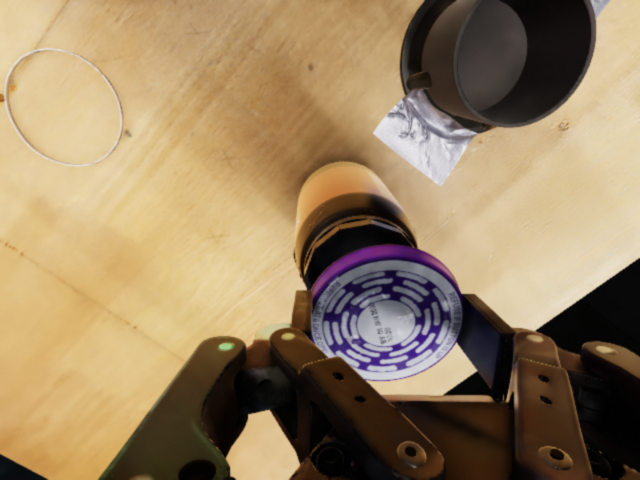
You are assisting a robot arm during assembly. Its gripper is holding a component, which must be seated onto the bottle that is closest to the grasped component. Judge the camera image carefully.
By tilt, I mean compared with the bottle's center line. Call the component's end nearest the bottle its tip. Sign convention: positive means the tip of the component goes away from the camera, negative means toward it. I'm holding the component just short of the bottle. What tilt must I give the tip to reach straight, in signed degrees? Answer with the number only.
4
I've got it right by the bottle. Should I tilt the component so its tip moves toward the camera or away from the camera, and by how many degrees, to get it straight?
Tip away from the camera, 4°
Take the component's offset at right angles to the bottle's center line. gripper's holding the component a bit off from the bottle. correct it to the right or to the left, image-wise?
to the left
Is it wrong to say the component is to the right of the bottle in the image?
No
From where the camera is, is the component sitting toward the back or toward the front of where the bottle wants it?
back
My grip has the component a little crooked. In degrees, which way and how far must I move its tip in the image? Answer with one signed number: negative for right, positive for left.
3°
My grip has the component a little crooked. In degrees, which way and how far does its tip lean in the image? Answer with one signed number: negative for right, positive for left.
-3°
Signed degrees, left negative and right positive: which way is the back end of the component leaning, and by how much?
-3°
